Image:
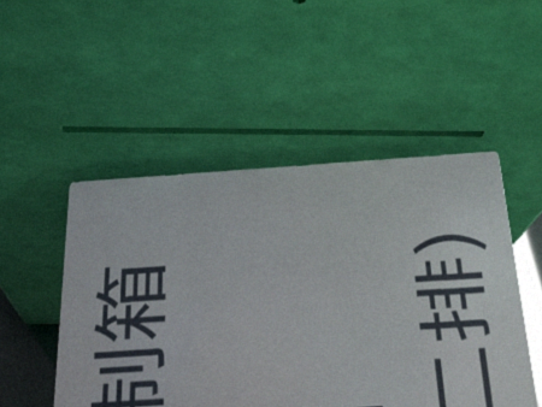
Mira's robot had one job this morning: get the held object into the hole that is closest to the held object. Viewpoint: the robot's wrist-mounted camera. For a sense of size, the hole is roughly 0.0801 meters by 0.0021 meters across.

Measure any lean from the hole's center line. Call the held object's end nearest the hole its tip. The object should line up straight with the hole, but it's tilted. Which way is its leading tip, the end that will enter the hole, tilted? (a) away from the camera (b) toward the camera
b
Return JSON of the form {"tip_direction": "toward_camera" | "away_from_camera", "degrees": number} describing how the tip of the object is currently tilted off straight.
{"tip_direction": "toward_camera", "degrees": 7}
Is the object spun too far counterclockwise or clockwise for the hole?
Counterclockwise
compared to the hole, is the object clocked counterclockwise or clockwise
counterclockwise
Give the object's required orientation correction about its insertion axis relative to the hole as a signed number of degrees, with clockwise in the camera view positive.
11°
